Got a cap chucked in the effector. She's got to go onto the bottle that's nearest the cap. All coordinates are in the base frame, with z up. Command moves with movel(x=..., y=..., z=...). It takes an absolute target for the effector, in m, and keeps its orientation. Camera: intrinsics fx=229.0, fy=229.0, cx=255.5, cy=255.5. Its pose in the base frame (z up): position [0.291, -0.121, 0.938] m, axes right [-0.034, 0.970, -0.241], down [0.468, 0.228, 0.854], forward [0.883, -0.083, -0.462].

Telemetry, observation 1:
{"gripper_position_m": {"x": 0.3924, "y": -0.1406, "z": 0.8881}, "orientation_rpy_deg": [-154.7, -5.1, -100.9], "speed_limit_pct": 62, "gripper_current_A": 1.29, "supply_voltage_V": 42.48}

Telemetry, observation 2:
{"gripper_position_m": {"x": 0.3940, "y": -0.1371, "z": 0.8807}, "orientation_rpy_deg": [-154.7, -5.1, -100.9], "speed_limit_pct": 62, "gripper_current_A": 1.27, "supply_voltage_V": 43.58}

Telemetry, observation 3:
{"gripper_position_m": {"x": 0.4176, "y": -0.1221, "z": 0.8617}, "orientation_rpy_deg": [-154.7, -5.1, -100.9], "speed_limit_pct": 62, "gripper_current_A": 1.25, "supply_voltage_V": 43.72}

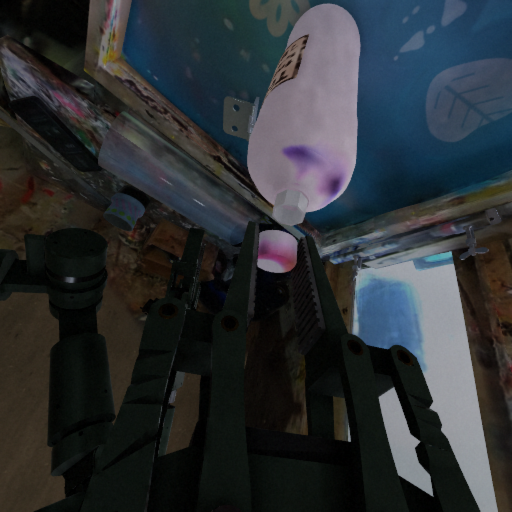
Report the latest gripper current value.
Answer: 1.25 A
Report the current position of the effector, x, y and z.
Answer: {"x": 0.4176, "y": -0.1221, "z": 0.8617}
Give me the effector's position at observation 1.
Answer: {"x": 0.3924, "y": -0.1406, "z": 0.8881}
